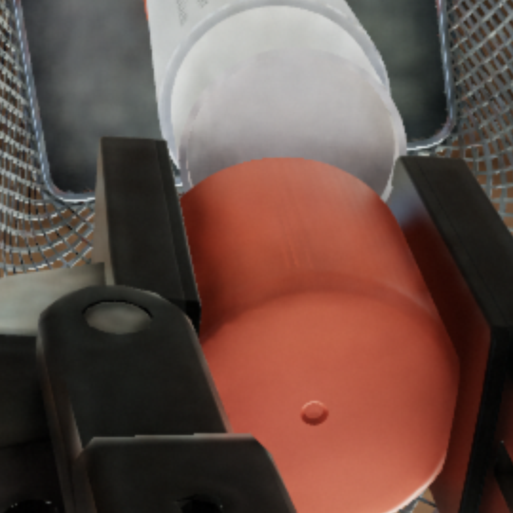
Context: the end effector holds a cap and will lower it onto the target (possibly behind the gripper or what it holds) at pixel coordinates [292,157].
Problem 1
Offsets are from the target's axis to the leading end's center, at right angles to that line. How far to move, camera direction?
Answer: 10.3 mm toward the camera.
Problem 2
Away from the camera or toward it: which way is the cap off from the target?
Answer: away
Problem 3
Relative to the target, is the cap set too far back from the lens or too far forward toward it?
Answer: Too far back from the lens, 10.3 mm.
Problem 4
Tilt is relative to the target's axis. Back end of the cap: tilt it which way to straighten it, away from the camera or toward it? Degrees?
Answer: Toward the camera, 6°
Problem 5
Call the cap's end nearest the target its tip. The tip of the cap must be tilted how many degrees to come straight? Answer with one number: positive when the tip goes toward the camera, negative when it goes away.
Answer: -6°
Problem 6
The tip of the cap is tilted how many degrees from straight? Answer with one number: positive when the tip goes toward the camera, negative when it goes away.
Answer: +6°
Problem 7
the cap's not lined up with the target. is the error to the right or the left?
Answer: to the left
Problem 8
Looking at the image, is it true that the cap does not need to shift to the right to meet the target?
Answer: No
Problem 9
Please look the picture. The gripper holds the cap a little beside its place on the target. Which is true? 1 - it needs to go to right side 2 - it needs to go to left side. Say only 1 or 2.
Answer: 1
